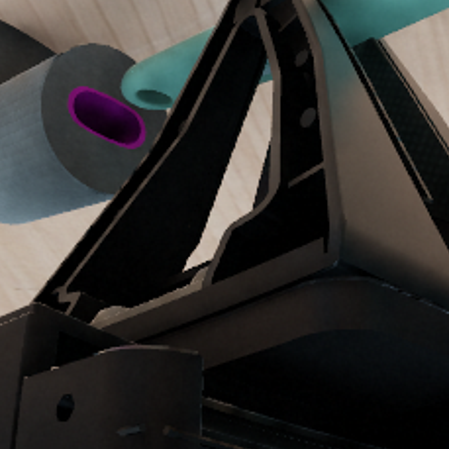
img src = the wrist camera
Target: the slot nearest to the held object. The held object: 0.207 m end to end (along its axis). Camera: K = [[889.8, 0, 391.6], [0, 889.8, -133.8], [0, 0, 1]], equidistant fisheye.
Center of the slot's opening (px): (107, 118)
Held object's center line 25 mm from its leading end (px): (208, 66)
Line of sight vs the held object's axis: 40°
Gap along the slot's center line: 8.2 mm
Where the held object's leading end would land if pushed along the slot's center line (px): (111, 104)
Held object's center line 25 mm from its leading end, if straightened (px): (206, 63)
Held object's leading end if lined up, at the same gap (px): (128, 109)

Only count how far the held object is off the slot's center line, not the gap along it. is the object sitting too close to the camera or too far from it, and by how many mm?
too far from the camera, 2.6 mm

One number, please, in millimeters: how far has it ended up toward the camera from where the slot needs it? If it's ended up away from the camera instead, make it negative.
-2.6 mm

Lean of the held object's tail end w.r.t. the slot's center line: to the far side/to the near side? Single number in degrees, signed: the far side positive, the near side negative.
0

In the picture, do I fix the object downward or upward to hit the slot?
Fix it downward in the picture.

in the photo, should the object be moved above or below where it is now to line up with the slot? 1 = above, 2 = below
2

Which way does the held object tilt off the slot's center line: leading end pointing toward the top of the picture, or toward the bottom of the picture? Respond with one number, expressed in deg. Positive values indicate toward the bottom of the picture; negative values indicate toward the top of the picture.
-2
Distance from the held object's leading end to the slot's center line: 3.6 mm
